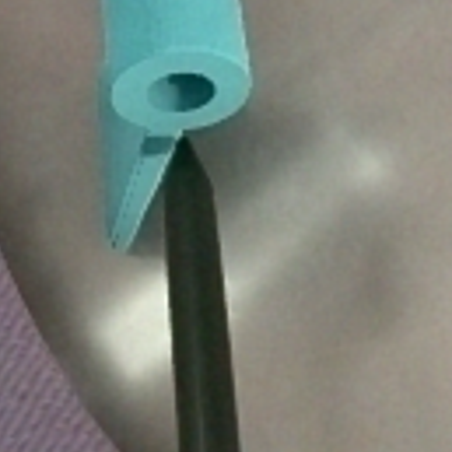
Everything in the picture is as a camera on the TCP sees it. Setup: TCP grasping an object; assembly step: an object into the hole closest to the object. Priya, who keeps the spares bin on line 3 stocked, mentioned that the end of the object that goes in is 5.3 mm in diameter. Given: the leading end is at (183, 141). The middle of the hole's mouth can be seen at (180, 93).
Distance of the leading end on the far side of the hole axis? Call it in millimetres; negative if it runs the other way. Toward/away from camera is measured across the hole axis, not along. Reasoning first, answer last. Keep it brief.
Leading end at (183, 141), hole at (180, 93)
Gap along the axis ≈ 0.3 mm
Pushed straight in, it lands at (182, 139)
Its miss has a component of 46.1 px further from the camera
Scale that way ≈ 5.4 px/mm
Offset = 46.1 / 5.4 = 8.5 mm
=> 8.5

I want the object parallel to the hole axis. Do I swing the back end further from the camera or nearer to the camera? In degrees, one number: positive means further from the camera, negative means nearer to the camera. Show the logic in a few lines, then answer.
If it were straight, the object would be seen about 59° from end-on
It's seen about 46° from end-on
Its back end leans 59 - 46 = 13° nearer to the camera, so its leading end points further from the camera
=> 13
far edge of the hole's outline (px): (182, 112)
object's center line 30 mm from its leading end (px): (204, 392)
